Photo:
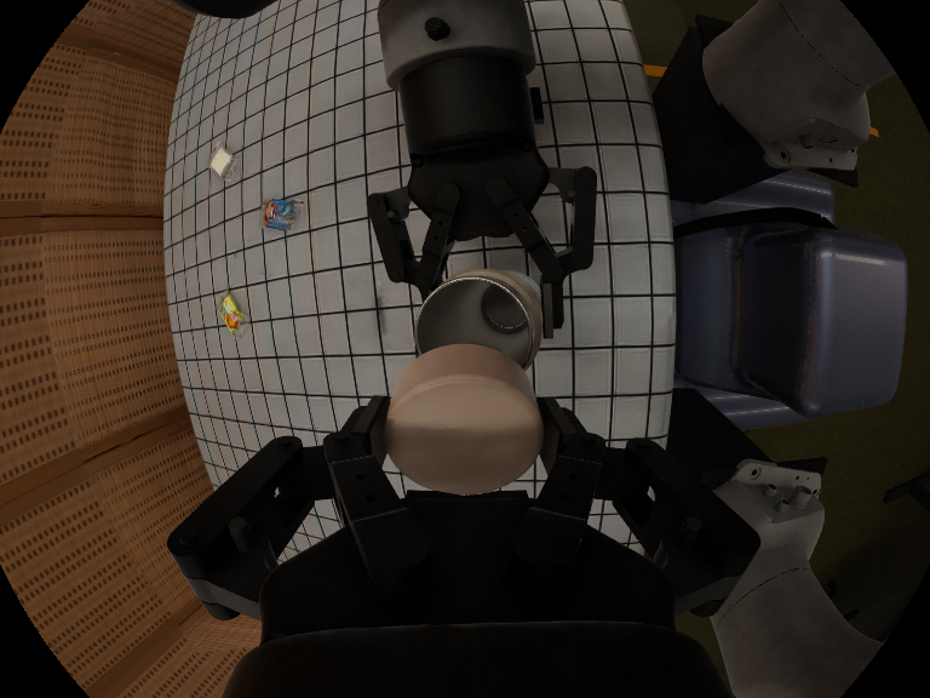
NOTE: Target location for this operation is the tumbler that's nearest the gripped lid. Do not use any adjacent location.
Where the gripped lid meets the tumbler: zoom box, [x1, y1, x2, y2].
[270, 180, 660, 570]
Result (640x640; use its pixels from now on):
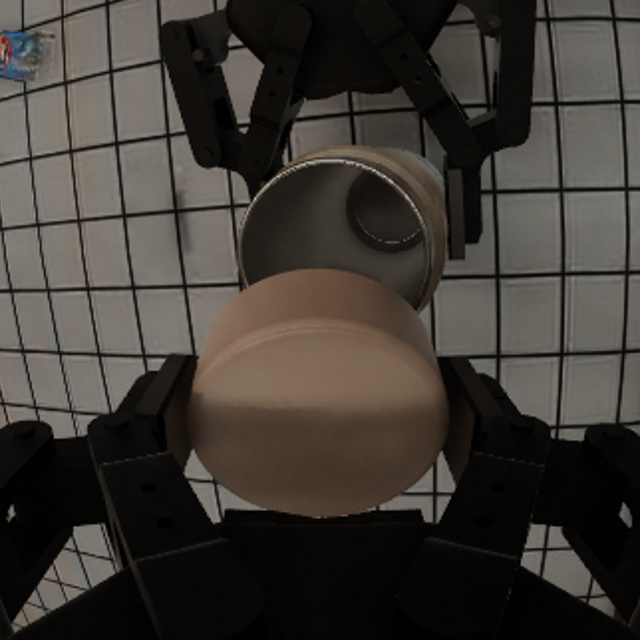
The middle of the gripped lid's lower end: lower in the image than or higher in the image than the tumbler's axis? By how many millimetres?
Lower, 29 mm
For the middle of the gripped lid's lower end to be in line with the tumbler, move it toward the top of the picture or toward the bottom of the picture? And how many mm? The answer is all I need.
Up, 29 mm
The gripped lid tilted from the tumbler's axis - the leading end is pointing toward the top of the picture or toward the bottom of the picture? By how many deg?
Up, 15.4°
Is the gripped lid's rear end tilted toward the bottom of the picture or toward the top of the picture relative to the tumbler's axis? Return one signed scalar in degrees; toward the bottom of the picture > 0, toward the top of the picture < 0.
+15.4
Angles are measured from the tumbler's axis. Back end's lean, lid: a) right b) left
a
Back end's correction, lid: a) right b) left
b
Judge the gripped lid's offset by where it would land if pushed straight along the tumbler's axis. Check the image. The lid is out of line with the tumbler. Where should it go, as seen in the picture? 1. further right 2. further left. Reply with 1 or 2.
1
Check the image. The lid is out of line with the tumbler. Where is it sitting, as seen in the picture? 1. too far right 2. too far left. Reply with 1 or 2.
2
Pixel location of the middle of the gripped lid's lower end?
(317, 372)
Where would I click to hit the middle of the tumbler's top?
(330, 258)
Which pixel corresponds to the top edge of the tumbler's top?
(330, 155)
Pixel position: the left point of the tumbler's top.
(235, 254)
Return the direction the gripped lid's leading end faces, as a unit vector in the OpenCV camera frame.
[-0.01, -0.47, 0.89]
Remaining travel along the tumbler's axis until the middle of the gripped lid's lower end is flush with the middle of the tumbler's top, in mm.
12 mm
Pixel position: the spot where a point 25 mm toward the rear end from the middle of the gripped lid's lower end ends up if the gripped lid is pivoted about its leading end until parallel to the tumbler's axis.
(292, 410)
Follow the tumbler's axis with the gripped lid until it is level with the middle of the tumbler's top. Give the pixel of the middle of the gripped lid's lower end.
(326, 357)
